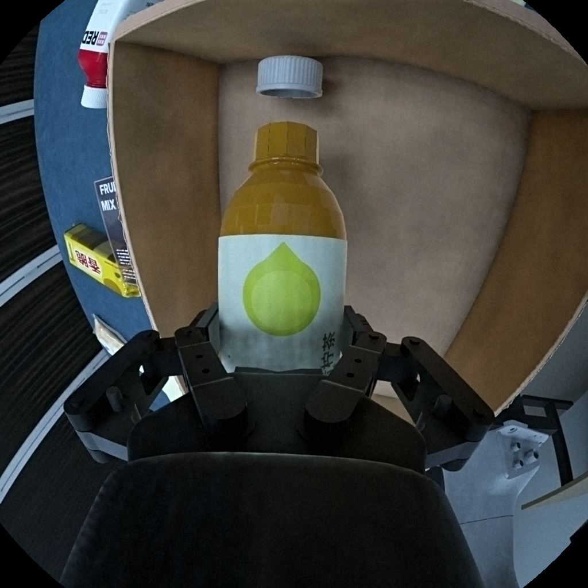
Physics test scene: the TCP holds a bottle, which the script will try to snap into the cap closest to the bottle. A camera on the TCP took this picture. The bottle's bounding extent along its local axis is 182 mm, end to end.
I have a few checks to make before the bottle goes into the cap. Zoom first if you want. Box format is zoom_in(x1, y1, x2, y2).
zoom_in(110, 50, 450, 390)
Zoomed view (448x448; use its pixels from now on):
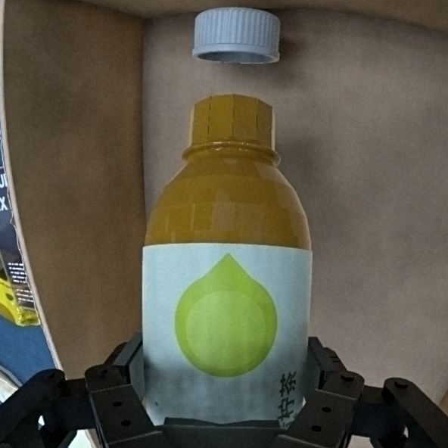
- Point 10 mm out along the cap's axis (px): (234, 76)
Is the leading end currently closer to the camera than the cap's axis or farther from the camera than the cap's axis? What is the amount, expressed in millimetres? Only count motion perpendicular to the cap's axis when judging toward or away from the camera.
Can't tell exactly from this view: somewhere between 35.0 mm closer and 20.0 mm closer. I'd look again from closer, or from another side.
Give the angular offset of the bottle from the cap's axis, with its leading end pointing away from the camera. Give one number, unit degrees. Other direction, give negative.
27
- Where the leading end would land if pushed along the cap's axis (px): (236, 49)
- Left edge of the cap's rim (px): (196, 57)
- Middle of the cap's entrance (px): (235, 57)
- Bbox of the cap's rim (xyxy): [196, 51, 274, 62]
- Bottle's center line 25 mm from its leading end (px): (230, 166)
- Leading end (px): (233, 113)
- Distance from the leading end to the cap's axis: 24.4 mm
